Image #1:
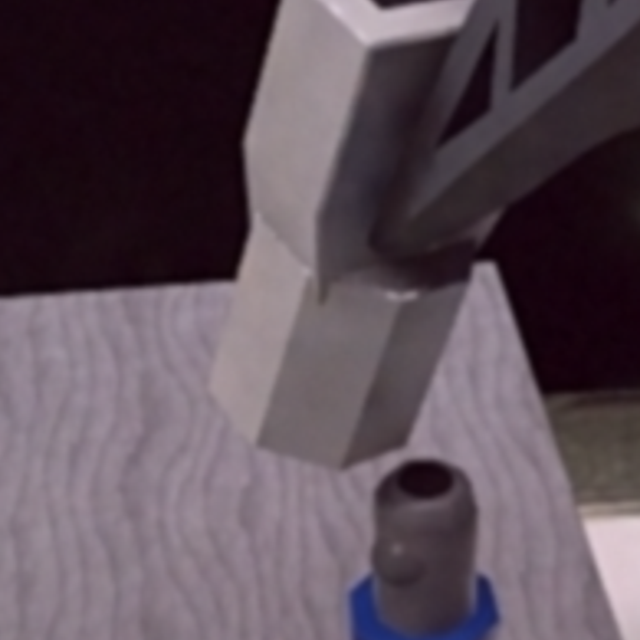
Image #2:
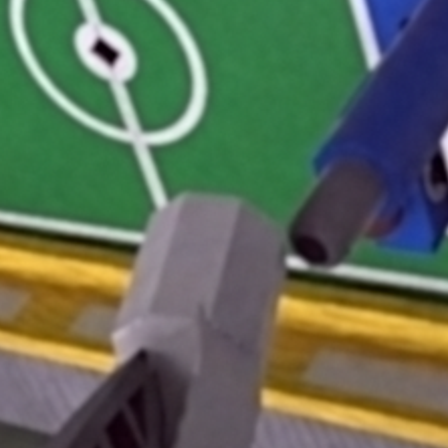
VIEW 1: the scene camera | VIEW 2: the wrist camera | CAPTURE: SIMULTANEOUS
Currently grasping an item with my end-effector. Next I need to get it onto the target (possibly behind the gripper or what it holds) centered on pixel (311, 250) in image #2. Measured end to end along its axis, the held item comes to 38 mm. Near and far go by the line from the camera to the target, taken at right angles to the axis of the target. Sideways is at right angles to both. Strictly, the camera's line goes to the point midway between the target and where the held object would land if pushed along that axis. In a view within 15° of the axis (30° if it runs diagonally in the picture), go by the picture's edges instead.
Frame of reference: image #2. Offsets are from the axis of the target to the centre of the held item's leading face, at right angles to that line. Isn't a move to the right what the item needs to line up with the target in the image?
Yes
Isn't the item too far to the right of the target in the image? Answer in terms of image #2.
No
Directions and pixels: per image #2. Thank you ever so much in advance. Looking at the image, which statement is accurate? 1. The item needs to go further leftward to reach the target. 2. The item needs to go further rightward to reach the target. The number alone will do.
2
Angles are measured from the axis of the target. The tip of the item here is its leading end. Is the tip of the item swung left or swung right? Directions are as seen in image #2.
It's swung left.
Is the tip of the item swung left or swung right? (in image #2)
It's swung left.
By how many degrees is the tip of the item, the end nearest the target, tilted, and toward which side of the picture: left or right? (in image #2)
16° to the left
